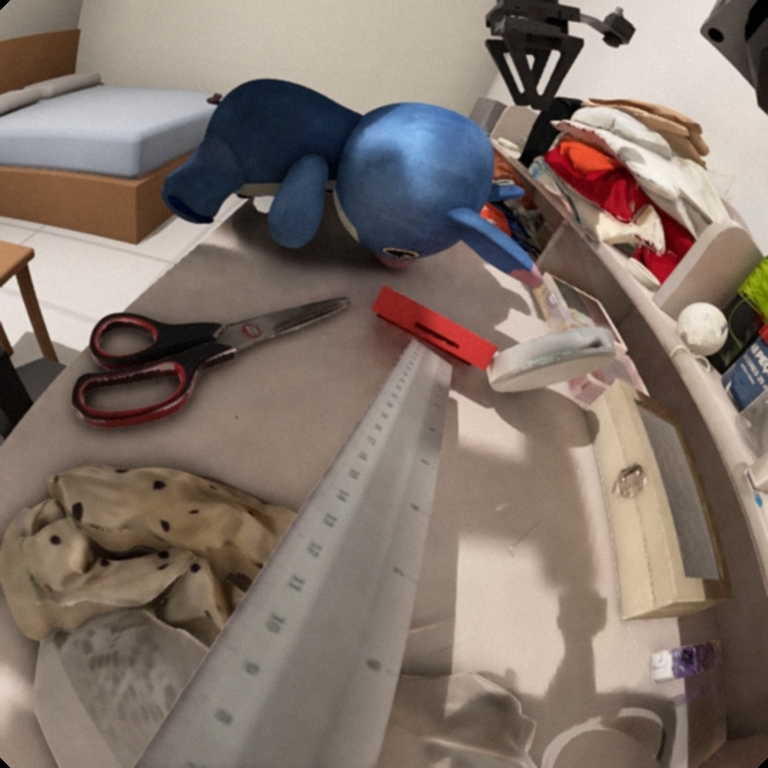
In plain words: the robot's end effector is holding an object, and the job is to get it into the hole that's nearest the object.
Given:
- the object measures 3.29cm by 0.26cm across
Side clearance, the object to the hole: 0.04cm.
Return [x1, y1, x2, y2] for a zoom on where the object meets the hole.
[370, 300, 490, 420]
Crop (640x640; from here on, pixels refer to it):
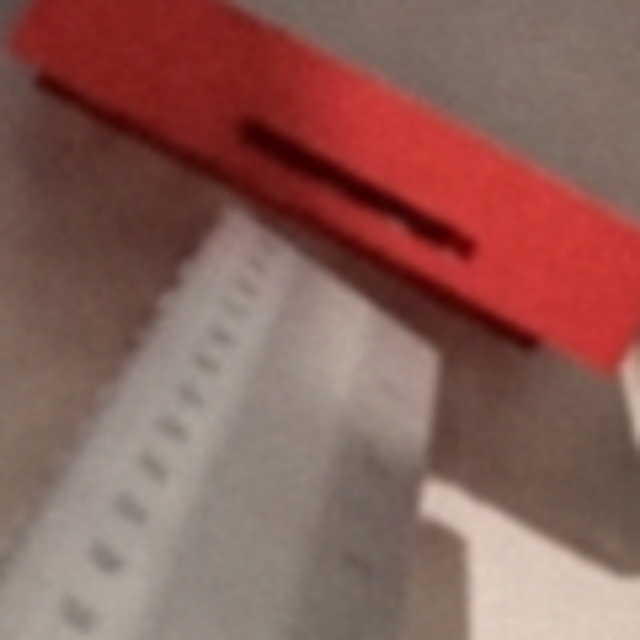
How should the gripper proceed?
Tilt the object's tail end 7° right and 9° up in the image, pivoting on its leading end. Twist it 7° counterclockwise, as seen from its tail end. Shift the object 3.4 mm right and 11.8 mm up in the image. Then slide it straight in.
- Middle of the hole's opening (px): (357, 190)
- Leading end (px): (329, 285)
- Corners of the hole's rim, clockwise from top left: (245, 114), (480, 242), (467, 266), (232, 138)
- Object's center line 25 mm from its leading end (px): (310, 340)
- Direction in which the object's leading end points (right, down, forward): [0.21, -0.33, 0.92]
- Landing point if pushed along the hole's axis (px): (329, 283)
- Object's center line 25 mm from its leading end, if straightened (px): (339, 307)
